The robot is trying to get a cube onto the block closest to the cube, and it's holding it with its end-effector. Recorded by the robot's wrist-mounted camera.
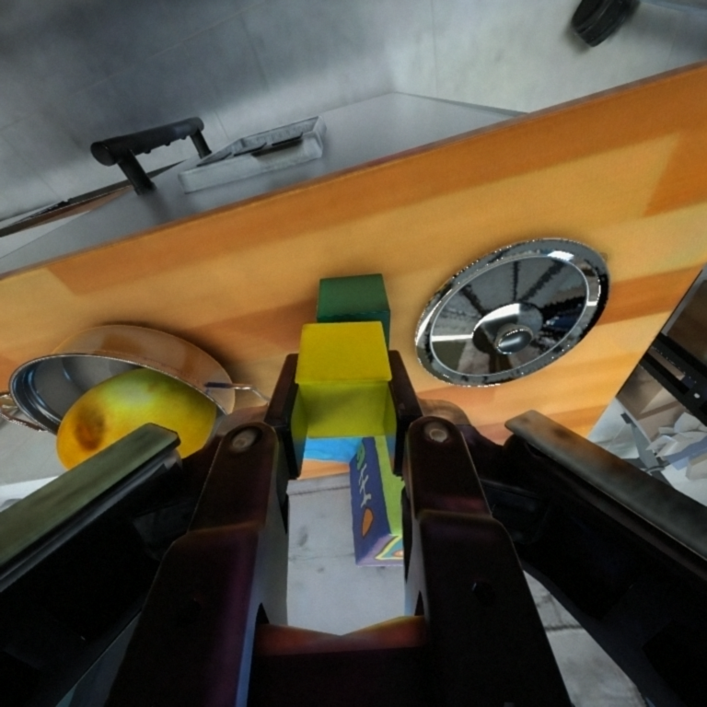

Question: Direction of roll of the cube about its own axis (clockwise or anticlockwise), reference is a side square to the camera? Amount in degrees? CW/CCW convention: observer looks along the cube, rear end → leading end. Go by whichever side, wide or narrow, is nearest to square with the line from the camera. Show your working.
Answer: Across its leading end, its midline runs from (308, 354) to (379, 351)
Square to the camera, that would run from (307, 353) to (379, 352)
So it's rolled about 1° anticlockwise
Final answer: anticlockwise, 1 degree

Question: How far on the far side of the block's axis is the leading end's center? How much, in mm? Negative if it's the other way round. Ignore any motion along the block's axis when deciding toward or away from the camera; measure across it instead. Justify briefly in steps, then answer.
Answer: Leading end at (343, 352), block at (355, 341)
Gap along the axis ≈ 7.2 mm
Pushed straight on, it lands at (343, 341)
Its miss has a component of 1.5 px nearer to the camera
Scale that way ≈ 1.78 px/mm
Offset = 1.5 / 1.78 = 0.8 mm
Final answer: -0.8

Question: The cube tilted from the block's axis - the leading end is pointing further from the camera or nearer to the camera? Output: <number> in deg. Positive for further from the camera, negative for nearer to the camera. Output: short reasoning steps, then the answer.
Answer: If it were straight, the cube would be seen about 44° from end-on
It's seen about 43° from end-on
Its rear end leans 44 - 43 = 1° nearer to the camera, so its leading end points further from the camera
Final answer: 1

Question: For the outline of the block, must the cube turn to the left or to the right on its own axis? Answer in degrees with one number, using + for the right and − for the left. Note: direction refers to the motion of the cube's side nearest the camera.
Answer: -3

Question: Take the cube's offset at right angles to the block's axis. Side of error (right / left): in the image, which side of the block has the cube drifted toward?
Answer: Left

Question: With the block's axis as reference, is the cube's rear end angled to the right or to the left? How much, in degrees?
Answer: 0 degrees
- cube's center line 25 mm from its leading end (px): (344, 403)
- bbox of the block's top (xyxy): [315, 310, 391, 368]
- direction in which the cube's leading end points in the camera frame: [-0.04, -0.68, 0.73]
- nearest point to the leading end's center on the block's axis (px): (356, 353)
